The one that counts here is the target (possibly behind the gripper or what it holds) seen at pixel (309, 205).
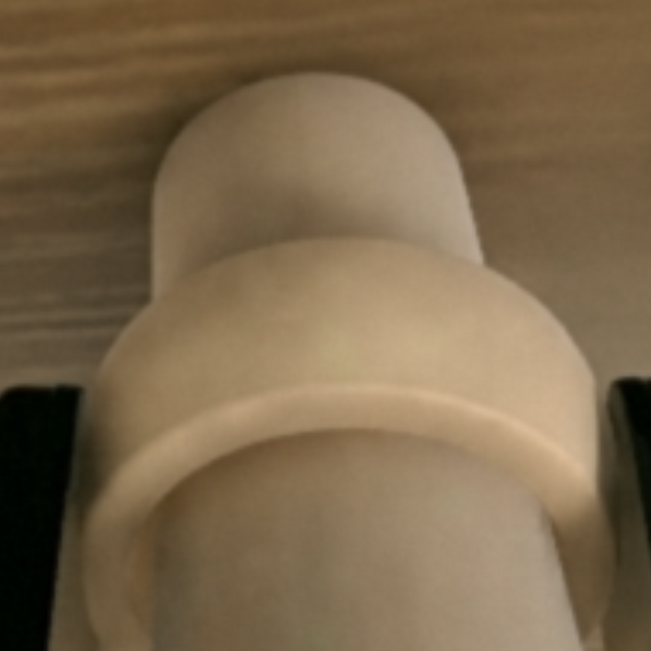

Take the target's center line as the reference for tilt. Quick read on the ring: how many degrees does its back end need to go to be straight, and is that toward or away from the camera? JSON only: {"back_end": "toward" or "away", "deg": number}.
{"back_end": "toward", "deg": 3.5}
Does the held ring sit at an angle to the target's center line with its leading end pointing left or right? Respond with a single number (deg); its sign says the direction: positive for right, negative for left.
4.2
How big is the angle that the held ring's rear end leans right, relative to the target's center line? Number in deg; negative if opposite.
-4.2
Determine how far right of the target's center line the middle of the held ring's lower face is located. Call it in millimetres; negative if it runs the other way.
0.5
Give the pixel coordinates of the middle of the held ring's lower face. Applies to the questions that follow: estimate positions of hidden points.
(342, 422)
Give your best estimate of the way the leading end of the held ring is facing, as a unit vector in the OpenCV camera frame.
[-0.02, -0.60, 0.80]
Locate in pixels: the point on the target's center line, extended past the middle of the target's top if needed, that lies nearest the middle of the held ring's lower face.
(335, 419)
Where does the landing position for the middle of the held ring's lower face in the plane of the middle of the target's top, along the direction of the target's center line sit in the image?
(314, 207)
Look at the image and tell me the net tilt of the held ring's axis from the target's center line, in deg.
5.5
